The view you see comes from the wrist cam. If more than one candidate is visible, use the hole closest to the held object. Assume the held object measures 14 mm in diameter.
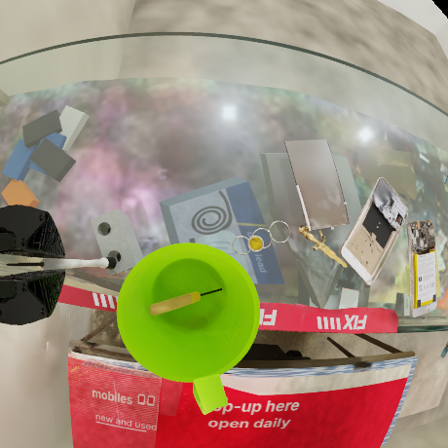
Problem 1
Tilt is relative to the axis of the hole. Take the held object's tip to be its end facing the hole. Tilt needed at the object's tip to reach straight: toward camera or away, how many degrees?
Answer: Away, 15°
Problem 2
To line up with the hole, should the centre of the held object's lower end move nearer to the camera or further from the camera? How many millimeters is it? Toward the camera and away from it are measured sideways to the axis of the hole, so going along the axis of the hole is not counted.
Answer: further, 2.2 mm
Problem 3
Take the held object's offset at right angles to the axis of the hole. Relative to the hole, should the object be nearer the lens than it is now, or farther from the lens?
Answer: Farther
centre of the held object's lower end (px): (111, 262)
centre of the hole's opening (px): (114, 257)
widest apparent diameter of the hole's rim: 14 px
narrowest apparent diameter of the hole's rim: 13 px
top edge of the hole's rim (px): (113, 250)
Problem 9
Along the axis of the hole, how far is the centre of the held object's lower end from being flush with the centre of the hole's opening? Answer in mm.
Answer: Hard to tell from this far: roughly 7 to 37 mm. A closer look would settle it.
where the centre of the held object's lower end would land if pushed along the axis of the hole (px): (116, 262)
